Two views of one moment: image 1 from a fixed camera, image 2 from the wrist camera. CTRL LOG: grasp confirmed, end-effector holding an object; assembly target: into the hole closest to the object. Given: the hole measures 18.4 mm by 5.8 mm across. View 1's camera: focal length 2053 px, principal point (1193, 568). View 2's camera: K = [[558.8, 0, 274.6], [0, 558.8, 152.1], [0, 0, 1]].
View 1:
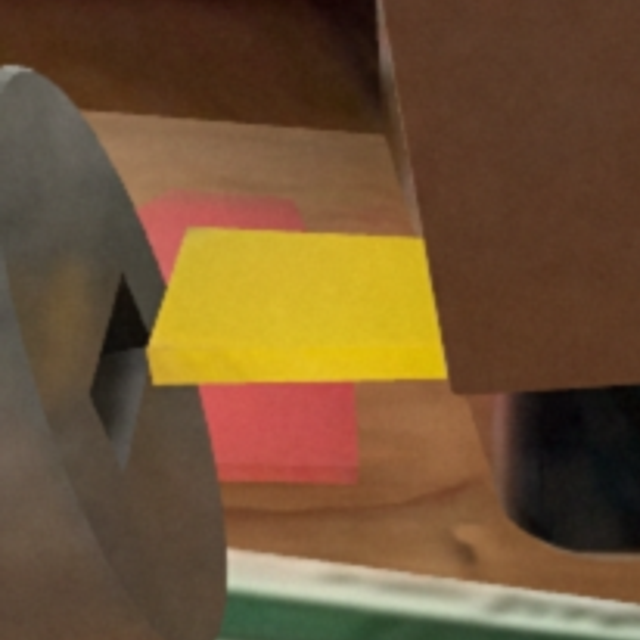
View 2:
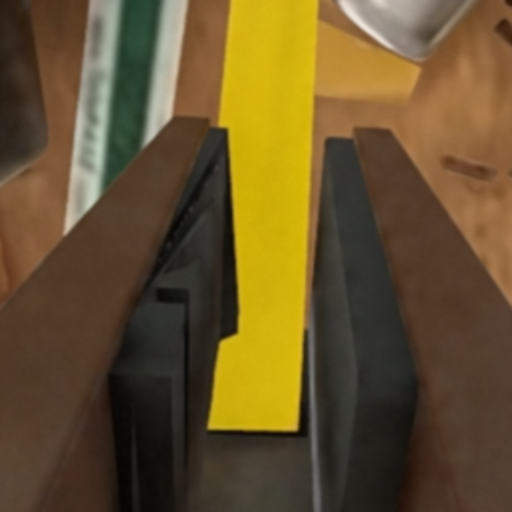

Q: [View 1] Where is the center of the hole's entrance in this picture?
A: (123, 368)

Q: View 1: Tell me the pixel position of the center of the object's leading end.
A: (170, 302)

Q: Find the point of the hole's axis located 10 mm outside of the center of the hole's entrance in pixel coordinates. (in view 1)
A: (280, 336)

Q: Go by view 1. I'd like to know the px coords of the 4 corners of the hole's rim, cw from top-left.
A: (122, 271), (153, 345), (124, 473), (88, 394)

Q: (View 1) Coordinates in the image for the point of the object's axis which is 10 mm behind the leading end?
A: (333, 305)

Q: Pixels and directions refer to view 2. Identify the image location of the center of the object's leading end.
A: (243, 422)

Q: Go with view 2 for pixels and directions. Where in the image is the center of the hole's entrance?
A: (247, 416)

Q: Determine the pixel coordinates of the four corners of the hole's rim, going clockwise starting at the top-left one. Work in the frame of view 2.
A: (190, 397), (309, 402), (308, 437), (182, 432)

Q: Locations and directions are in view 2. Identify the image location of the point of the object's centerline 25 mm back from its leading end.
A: (255, 265)

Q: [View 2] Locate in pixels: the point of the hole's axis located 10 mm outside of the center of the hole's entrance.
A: (244, 372)

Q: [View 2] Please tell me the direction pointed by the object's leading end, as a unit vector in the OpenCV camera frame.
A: [-0.08, 0.95, 0.31]

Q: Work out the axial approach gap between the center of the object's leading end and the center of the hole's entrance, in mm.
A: 4 mm

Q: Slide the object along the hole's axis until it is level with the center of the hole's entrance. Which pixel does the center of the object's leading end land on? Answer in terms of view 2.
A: (244, 441)

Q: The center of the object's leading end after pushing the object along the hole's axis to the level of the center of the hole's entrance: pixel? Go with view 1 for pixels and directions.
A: (101, 316)

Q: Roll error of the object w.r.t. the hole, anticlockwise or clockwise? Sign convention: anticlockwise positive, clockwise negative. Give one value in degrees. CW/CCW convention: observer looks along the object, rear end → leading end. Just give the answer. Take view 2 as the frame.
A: 7

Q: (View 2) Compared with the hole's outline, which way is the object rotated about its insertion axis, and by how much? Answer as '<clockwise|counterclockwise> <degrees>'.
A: counterclockwise 7

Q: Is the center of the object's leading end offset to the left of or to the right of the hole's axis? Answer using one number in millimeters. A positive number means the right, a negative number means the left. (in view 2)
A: -1

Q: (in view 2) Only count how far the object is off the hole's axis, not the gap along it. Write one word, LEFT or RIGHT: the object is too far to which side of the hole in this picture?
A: LEFT

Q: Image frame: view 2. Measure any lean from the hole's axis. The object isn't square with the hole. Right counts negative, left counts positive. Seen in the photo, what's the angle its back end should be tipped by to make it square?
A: 7°

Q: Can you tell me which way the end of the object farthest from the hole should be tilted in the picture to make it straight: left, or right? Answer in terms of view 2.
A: Left

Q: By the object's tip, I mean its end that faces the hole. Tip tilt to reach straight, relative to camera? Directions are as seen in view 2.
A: 11° away from the camera.

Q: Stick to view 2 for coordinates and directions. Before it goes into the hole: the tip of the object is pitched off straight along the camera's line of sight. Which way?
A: Toward the lens

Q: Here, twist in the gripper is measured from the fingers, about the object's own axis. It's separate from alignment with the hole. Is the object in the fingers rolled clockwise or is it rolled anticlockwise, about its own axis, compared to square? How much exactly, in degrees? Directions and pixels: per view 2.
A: Anticlockwise, 6°

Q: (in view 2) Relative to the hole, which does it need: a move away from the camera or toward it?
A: away

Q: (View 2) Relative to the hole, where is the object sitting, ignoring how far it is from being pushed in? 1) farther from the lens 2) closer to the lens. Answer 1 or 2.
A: 2
